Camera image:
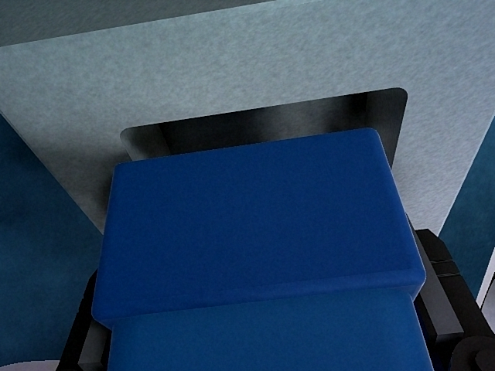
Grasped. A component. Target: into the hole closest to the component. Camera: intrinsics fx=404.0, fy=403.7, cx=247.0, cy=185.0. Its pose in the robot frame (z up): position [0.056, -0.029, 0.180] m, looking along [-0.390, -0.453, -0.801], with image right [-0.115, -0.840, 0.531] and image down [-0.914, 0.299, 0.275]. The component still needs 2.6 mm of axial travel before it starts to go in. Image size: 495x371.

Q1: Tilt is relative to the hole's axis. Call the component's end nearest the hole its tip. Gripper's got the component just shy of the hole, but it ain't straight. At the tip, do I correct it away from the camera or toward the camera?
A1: Away
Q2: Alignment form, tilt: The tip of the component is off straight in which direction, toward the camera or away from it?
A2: The tip is off straight by 2° toward the camera.
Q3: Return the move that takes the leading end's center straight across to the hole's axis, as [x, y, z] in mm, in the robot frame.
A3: [5.1, -2.8, 5.1]
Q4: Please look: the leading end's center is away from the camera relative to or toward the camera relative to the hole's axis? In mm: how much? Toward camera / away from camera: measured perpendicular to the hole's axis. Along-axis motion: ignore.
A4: away, 5.9 mm
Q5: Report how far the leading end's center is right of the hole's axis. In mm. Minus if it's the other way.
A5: -5.1
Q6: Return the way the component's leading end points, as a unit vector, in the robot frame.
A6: [0.52, -0.45, -0.72]
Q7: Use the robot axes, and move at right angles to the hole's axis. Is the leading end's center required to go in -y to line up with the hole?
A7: yes
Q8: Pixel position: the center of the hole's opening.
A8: (272, 194)
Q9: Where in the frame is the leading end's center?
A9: (257, 214)
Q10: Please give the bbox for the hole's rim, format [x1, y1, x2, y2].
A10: [114, 85, 410, 260]
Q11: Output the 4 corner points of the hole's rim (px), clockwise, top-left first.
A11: (114, 129), (410, 85), (376, 237), (188, 260)
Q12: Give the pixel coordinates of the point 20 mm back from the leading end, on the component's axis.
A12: (263, 276)
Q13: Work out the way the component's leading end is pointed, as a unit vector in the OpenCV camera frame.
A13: [-0.06, -0.81, 0.58]
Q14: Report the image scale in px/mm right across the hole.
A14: 3.4
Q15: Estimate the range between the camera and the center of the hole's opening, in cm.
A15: 11.9 cm
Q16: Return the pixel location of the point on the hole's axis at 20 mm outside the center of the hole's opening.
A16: (280, 255)
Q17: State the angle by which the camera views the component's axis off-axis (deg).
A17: 59°
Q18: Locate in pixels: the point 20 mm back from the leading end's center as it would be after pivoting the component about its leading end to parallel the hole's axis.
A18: (263, 275)
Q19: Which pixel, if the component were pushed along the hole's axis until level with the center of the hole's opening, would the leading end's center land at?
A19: (256, 207)
